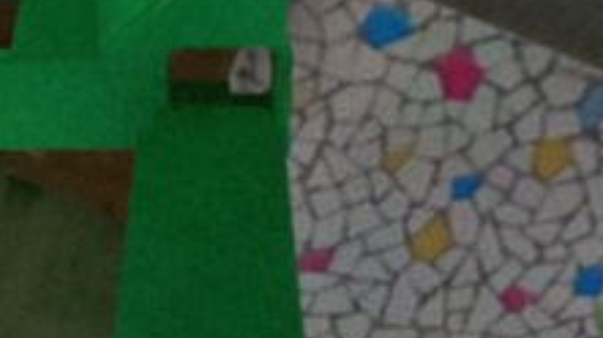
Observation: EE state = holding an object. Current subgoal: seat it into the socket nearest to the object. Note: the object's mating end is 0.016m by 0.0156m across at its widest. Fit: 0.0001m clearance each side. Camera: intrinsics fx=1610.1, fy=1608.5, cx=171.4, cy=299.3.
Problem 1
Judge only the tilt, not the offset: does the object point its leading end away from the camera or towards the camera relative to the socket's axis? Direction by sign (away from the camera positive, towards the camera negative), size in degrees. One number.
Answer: -0.4
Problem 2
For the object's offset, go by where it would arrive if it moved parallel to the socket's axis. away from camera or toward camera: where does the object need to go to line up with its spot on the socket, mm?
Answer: toward camera, 4.3 mm
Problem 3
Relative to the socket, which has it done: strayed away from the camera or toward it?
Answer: away
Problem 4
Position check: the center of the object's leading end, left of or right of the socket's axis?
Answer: left
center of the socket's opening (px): (224, 102)
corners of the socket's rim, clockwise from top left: (167, 48), (282, 47), (280, 153), (168, 155)
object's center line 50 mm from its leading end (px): (212, 333)
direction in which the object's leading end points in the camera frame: [0.02, -0.46, 0.89]
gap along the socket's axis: 10.9 mm
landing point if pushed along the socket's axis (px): (211, 131)
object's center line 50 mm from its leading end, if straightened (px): (220, 330)
